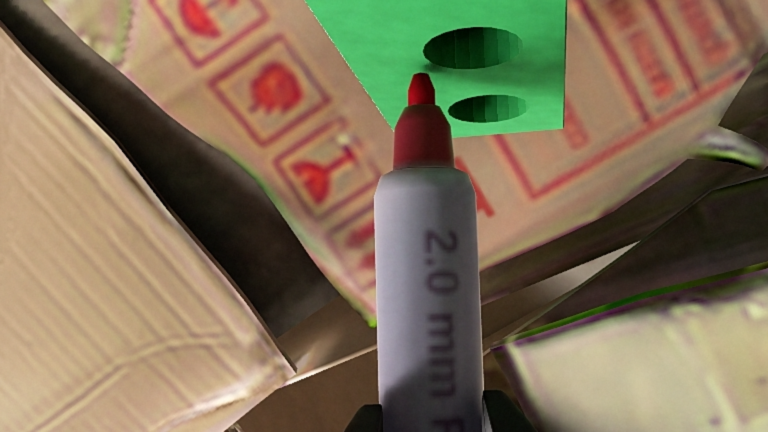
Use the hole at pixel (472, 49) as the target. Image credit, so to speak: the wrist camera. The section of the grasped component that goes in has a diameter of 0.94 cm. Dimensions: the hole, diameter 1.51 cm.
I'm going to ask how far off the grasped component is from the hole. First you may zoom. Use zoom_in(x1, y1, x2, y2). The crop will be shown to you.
zoom_in(250, 0, 600, 350)
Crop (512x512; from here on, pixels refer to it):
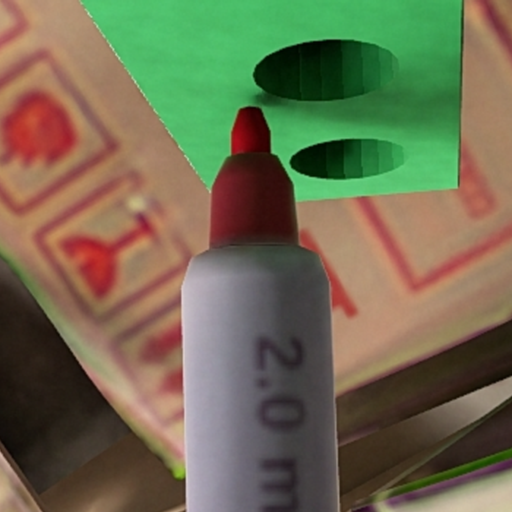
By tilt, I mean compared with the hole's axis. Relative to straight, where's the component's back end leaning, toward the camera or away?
It's leaning away from the camera.
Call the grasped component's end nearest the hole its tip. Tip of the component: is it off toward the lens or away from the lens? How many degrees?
Toward the lens, 5°
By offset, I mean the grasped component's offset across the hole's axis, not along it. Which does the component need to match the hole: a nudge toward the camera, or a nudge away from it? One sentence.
It needs a nudge toward the camera.
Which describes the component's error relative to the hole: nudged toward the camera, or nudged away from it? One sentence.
It's nudged away from the camera.
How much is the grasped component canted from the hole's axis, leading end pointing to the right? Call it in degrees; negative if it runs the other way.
0
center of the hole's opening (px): [325, 72]
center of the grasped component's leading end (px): [249, 105]
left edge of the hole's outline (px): [252, 76]
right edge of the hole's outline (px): [399, 68]
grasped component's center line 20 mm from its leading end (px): [255, 286]
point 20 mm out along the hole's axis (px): [333, 257]
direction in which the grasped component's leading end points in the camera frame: [-0.03, -0.99, 0.12]
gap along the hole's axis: 1 mm
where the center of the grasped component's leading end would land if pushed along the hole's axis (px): [249, 98]
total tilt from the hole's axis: 5 degrees
